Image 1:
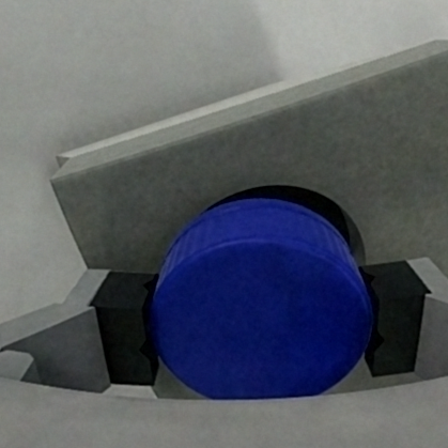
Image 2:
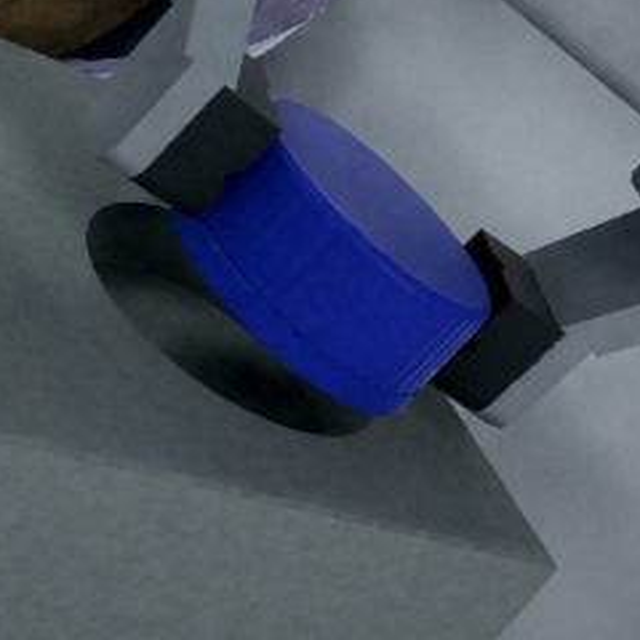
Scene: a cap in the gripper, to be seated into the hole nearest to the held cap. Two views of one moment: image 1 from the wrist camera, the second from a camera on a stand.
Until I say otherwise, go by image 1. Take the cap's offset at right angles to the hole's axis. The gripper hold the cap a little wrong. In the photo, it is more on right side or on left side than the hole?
Left side
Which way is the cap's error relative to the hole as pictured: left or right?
Left
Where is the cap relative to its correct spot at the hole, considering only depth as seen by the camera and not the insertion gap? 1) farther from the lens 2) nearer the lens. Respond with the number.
2
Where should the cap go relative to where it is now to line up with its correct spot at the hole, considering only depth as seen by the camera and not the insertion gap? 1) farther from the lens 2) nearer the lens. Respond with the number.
1
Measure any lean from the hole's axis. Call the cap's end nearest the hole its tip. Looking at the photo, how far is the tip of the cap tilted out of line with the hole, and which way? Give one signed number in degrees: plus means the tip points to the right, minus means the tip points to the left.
8°
